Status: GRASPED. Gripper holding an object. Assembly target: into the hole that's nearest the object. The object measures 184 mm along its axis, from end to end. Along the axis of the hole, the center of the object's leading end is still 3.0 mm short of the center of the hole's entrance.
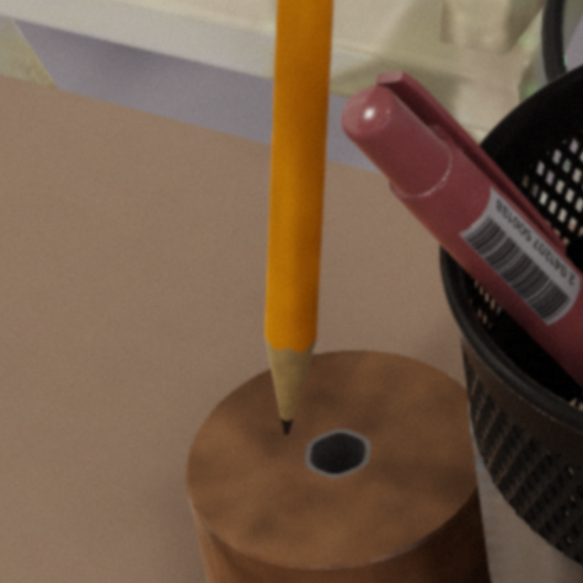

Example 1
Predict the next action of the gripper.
Tilt the object's top 9.7° to the left, pivoting on its lower end. Move the object 7 mm to the right and 2 mm nearer to the camera. Then push it straight in.
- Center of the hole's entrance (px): (337, 453)
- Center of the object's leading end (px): (286, 434)
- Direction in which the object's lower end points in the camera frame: [-0.05, 0.78, 0.62]
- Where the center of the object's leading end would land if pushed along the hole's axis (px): (289, 449)
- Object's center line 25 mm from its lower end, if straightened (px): (261, 301)
